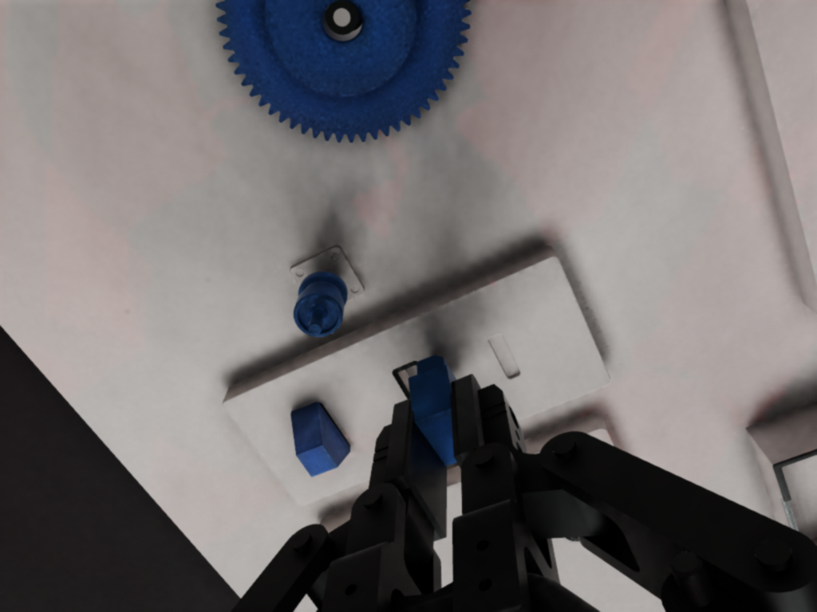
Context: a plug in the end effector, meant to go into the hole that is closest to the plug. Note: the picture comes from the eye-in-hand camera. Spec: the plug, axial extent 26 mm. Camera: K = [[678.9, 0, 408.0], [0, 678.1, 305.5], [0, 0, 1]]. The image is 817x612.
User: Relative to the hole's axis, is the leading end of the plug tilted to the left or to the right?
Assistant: Left
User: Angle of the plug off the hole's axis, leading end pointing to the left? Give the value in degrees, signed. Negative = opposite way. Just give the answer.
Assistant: 2
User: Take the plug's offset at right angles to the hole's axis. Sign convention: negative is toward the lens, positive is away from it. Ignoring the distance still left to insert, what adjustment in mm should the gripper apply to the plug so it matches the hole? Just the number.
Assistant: 7.8
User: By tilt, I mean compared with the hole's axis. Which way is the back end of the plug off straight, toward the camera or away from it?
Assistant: Away from the camera, by 9°.
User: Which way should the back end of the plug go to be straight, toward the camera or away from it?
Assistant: Toward the camera, by 9°.
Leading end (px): (439, 375)
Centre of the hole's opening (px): (423, 388)
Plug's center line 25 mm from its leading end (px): (448, 435)
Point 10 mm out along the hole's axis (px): (424, 406)
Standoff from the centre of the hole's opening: 0.0050 m
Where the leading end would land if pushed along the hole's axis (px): (438, 366)
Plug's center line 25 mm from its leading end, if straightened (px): (444, 424)
